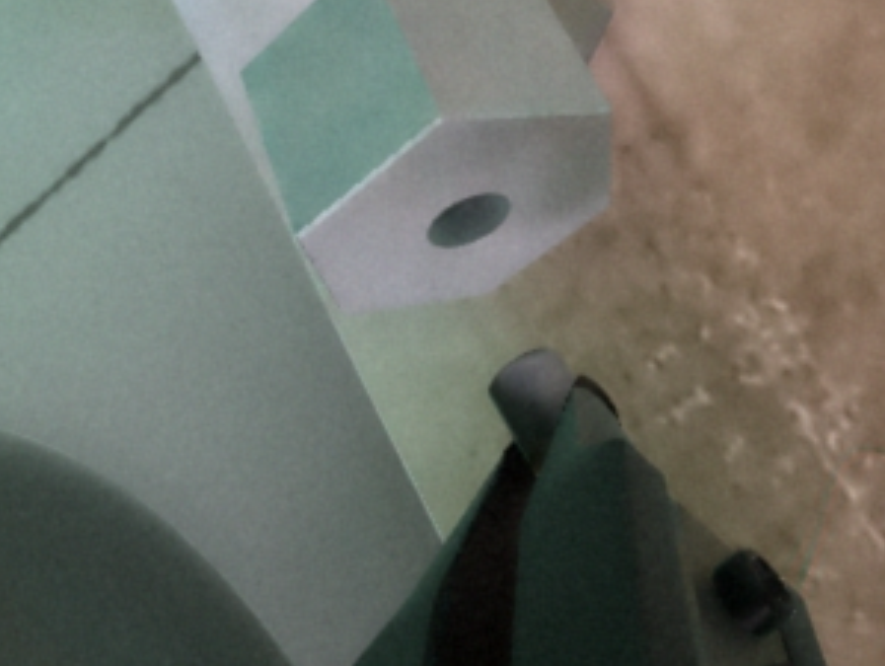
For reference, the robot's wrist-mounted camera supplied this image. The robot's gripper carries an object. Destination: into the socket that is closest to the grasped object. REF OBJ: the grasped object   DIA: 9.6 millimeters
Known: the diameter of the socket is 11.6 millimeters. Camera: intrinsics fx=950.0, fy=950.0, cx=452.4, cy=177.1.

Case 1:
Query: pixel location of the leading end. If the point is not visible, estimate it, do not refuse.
(522, 372)
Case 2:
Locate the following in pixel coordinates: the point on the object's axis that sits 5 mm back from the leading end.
(544, 407)
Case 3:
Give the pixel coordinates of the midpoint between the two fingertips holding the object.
(565, 406)
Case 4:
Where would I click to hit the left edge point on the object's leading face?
(486, 394)
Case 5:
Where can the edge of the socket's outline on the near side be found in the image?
(460, 200)
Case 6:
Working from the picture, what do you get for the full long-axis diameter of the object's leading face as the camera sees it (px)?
82 px
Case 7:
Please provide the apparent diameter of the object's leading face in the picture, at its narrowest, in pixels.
32 px
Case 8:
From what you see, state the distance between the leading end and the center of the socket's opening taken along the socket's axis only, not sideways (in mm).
21 mm
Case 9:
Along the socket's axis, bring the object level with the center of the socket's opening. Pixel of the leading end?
(457, 229)
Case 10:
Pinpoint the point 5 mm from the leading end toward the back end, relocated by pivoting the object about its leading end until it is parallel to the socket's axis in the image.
(539, 410)
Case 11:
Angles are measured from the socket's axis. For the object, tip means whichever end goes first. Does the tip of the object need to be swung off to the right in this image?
Yes.
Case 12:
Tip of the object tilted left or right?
Left
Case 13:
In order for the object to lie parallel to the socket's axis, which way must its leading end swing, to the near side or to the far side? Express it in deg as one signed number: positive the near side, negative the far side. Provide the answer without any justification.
+3
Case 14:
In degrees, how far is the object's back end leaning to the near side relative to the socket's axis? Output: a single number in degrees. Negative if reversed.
+3
